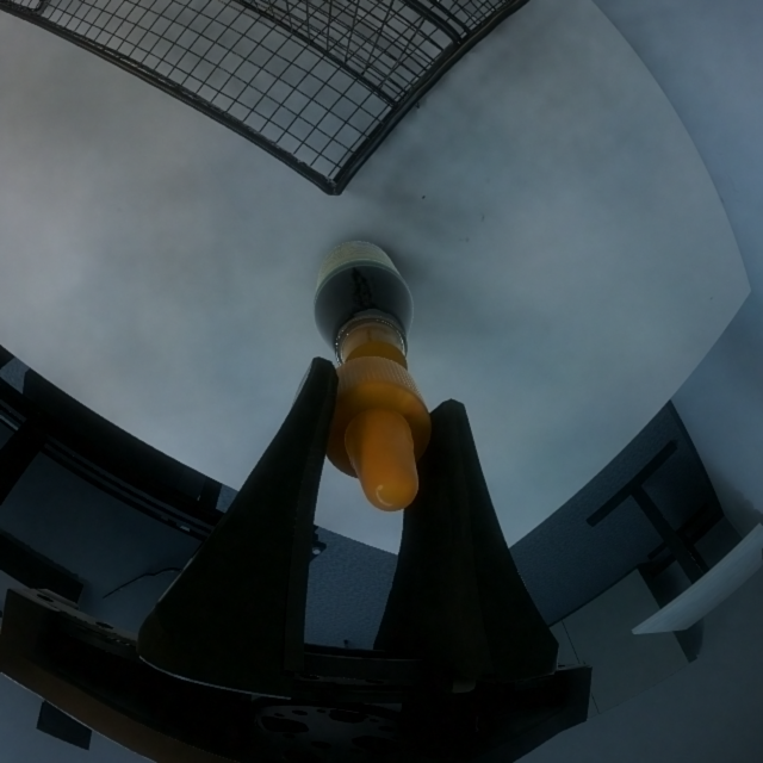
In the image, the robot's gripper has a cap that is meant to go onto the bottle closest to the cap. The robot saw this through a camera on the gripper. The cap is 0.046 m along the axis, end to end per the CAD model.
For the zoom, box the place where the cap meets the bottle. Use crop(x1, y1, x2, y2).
crop(200, 240, 550, 590)
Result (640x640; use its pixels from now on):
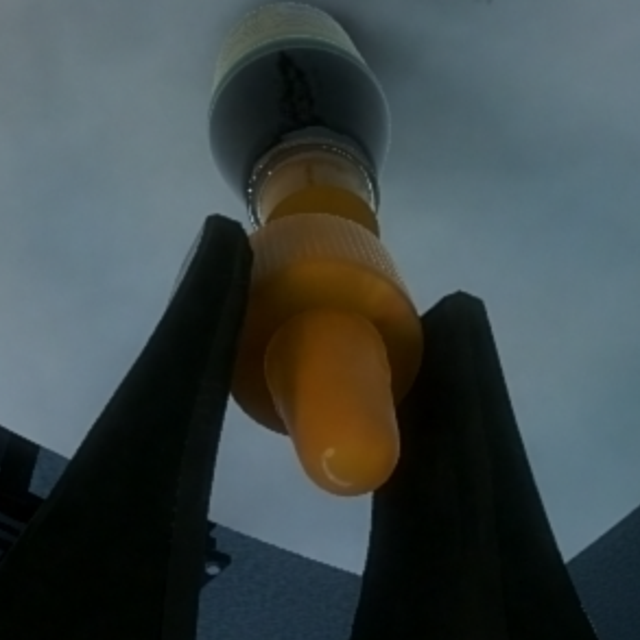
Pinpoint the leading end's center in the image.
(308, 301)
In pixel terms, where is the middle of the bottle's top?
(321, 239)
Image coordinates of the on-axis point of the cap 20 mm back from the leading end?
(324, 360)
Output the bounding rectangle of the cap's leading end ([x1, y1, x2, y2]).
[214, 211, 400, 380]
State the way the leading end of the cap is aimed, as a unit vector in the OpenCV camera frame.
[-0.14, -0.36, 0.92]
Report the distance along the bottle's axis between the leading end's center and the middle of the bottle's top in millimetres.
32.7 mm
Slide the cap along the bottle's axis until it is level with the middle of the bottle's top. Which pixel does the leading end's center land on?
(295, 214)
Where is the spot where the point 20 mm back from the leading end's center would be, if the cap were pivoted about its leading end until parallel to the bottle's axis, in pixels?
(320, 377)
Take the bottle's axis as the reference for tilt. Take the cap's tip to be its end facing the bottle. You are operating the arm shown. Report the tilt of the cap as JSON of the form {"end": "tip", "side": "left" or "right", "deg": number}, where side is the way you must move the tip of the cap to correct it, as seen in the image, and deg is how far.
{"end": "tip", "side": "right", "deg": 3}
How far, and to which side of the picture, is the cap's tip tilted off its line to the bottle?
3° to the left
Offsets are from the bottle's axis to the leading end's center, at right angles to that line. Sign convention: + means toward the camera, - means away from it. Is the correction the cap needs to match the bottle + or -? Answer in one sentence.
The correction is -.
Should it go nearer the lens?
No
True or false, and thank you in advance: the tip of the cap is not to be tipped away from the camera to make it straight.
True
